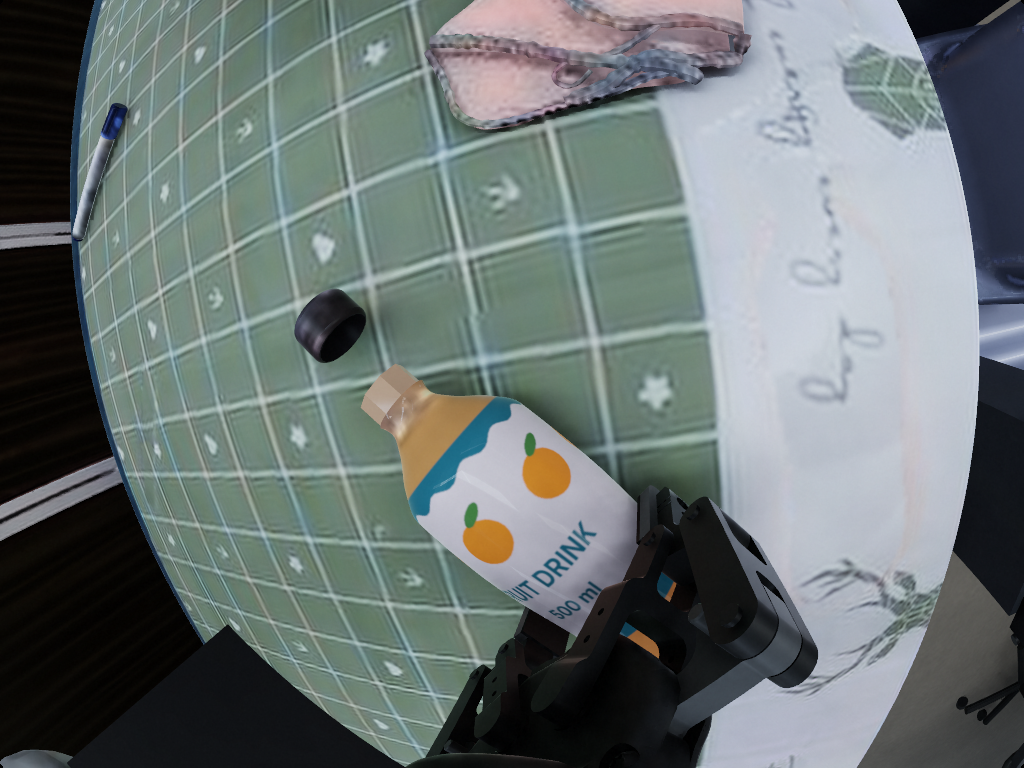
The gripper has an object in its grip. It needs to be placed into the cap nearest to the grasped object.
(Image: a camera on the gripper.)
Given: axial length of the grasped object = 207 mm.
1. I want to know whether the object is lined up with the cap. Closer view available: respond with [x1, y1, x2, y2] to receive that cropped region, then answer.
[250, 220, 570, 540]
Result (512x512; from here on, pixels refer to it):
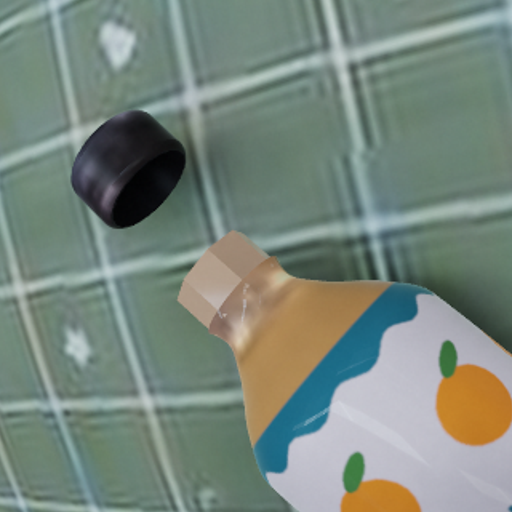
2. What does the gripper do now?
Shift the object 4 mm up in the image. Then slide it straight in.
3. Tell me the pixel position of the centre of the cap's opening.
[149, 188]
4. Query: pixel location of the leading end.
[210, 265]
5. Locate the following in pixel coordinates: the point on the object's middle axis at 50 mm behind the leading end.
[357, 394]
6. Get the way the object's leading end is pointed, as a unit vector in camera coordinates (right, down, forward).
[-0.77, -0.64, 0.05]
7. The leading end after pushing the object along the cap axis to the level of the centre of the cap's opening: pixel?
[140, 199]
